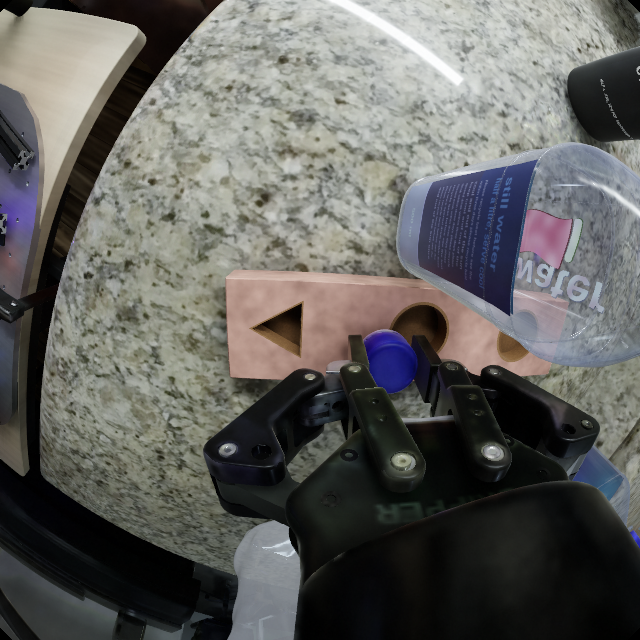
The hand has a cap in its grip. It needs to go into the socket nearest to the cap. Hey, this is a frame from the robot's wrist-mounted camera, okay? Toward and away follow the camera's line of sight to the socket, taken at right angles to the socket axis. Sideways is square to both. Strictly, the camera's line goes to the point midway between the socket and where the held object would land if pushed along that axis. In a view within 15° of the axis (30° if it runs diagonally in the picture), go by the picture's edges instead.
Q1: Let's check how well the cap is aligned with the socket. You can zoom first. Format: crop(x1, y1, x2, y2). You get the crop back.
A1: crop(270, 250, 480, 460)
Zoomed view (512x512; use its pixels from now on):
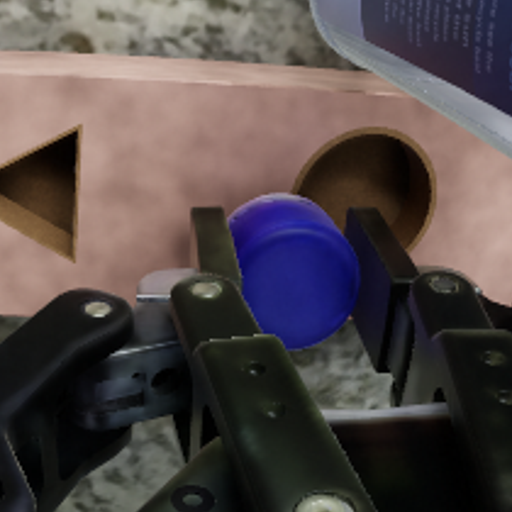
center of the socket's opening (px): [365, 205]
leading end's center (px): [276, 256]
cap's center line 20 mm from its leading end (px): [294, 289]
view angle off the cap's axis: 24°
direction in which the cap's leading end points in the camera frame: [0.01, -0.25, 0.97]
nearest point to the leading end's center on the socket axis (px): [372, 212]
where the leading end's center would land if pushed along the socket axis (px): [271, 247]
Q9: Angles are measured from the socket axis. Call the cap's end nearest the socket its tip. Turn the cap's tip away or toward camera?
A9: toward
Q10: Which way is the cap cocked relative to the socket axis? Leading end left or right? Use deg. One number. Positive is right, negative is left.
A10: 0
